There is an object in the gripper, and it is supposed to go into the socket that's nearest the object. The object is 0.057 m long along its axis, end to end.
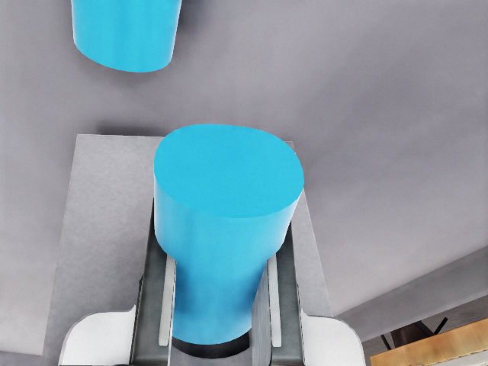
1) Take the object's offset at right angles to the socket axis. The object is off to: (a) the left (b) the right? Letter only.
a

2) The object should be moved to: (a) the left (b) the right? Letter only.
b

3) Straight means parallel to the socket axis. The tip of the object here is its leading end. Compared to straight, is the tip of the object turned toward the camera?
Yes

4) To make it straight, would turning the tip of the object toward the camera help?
No

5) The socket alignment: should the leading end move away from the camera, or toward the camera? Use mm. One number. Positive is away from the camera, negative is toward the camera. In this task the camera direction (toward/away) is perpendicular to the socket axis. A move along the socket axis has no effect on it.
-0.3

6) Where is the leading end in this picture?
(207, 302)

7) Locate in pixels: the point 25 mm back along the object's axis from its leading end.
(217, 257)

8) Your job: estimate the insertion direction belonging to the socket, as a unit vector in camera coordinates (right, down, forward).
[-0.17, 0.58, 0.79]

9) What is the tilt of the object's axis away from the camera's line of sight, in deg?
26

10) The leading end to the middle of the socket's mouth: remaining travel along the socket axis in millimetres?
8.1 mm

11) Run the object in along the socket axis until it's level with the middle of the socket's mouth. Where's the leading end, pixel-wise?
(204, 311)

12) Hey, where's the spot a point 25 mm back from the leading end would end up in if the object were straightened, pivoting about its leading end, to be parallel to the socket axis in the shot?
(217, 264)
